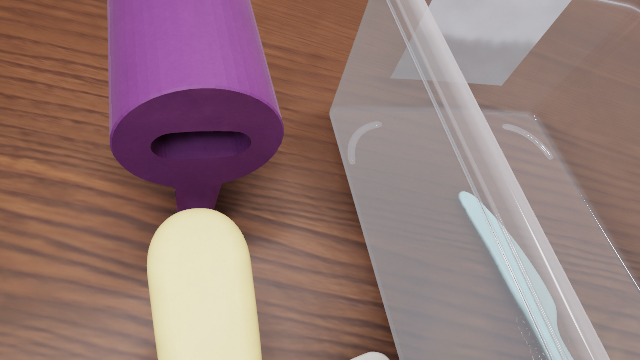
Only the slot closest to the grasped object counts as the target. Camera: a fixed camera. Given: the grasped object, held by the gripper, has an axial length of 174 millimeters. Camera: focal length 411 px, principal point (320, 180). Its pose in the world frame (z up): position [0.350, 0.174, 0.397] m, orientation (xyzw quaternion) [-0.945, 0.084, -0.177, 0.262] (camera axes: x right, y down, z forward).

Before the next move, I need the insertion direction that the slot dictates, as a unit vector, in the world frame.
[0.00, 1.00, 0.00]
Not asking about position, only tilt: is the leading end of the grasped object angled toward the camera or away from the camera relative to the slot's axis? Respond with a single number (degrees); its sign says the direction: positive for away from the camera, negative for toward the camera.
-1
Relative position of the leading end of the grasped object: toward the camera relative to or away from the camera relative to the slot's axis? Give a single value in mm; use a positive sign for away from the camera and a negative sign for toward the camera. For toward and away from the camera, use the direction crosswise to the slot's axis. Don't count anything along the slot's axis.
-4
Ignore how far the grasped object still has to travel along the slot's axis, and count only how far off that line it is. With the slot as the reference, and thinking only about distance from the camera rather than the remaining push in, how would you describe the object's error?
Closer to the camera than the target
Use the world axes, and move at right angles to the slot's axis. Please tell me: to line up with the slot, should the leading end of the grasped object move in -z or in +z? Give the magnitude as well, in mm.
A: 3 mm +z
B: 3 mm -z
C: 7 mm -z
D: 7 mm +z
B
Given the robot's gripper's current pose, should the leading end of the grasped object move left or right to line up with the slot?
right
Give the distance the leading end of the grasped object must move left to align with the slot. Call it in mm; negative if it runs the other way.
-4
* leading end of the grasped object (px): (193, 210)
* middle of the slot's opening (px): (202, 145)
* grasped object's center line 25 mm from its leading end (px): (207, 314)
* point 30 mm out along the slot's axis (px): (217, 245)
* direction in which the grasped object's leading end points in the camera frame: [-0.25, -0.86, 0.44]
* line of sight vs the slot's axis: 54 degrees
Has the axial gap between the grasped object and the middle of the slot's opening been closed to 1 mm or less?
no
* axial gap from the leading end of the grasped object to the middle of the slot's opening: 22 mm
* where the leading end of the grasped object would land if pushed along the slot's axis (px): (184, 138)
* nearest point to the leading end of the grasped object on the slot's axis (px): (213, 214)
